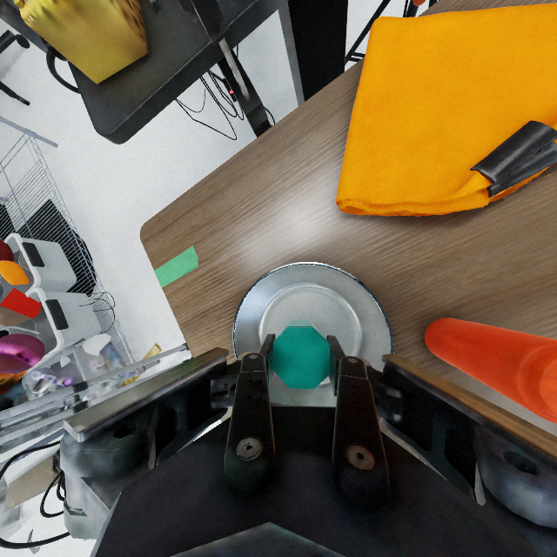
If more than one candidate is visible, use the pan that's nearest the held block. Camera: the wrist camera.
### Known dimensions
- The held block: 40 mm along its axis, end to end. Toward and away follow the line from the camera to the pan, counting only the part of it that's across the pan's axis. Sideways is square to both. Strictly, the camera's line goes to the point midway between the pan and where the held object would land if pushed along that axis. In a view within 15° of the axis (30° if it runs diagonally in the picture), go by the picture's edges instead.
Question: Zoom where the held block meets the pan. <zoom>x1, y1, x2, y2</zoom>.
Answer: <zoom>190, 160, 500, 470</zoom>
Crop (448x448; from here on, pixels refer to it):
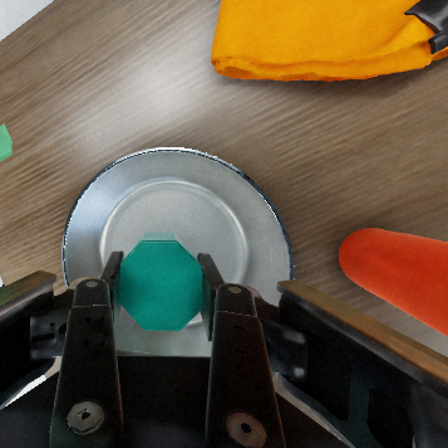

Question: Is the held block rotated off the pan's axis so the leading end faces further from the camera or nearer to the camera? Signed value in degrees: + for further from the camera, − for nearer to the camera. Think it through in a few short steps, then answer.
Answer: Leading end at (160, 265)
30 mm back along its center line: (160, 279)
If it were straight, that would be at (151, 286)
The difference has a component of 10.2 px nearer to the camera
At about 2.08 px/mm, that's 10.2 / 2.08 = 4.9 mm
Its back end leans asin(4.9 / 30) = 9° that way, so its leading end points further from the camera
Answer: +9

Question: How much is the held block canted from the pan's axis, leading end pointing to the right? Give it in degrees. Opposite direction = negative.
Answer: -5
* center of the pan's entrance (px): (166, 262)
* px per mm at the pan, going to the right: 1.7
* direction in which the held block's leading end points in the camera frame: [0.10, 0.10, 0.99]
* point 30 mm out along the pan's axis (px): (158, 281)
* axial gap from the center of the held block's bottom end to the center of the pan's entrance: 8.8 mm
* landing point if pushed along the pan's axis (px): (162, 260)
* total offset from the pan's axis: 2.5 mm
